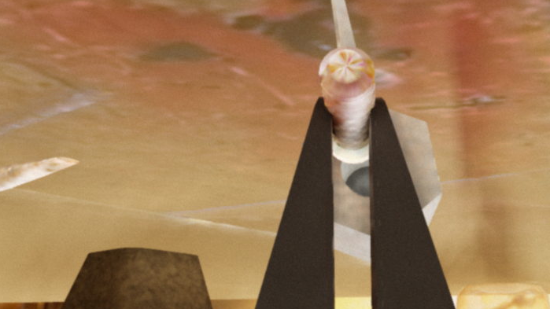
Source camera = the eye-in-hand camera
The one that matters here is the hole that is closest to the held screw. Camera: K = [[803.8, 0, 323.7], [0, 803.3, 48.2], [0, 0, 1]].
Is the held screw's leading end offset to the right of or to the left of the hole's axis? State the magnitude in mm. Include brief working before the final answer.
Leading end at (353,139), hole at (370,167)
Gap along the axis ≈ 2.3 mm
Pushed straight in, it lands at (353,144)
Its miss has a component of 16.6 px left
Scale that way ≈ 8.47 px/mm
Offset = 16.6 / 8.47 = 2.0 mm
Answer: left, 2.0 mm

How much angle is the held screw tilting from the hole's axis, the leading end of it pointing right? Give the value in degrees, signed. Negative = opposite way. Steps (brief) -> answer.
Leading end at (353,139)
20 mm back along its center line: (347,79)
If it were straight, that would be at (351,82)
The difference has a component of 3.5 px left
At about 10.73 px/mm, that's 3.5 / 10.73 = 0.3 mm
Its back end leans asin(0.3 / 20) = 1° that way, so its leading end points right
Answer: 1

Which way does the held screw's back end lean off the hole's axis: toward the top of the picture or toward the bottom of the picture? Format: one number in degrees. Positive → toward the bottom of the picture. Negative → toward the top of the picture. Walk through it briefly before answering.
Leading end at (353,139)
20 mm back along its center line: (347,79)
If it were straight, that would be at (351,82)
The difference has a component of 2.3 px toward the top of the picture
At about 10.11 px/mm, that's 2.3 / 10.11 = 0.2 mm
Its back end leans asin(0.2 / 20) = 1° that way, so its leading end points toward the bottom of the picture
Answer: -1

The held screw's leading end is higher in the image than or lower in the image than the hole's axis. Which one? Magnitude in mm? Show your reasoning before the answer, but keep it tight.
Leading end at (353,139), hole at (370,167)
Gap along the axis ≈ 2.3 mm
Pushed straight in, it lands at (353,144)
Its miss has a component of 23.0 px toward the top of the picture
Scale that way ≈ 8.27 px/mm
Offset = 23.0 / 8.27 = 2.8 mm
Answer: higher, 2.8 mm
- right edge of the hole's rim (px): (401,166)
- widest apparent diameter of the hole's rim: 61 px
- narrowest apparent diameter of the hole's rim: 59 px
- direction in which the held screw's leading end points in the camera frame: [0.06, 0.38, 0.92]
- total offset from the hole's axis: 3.4 mm
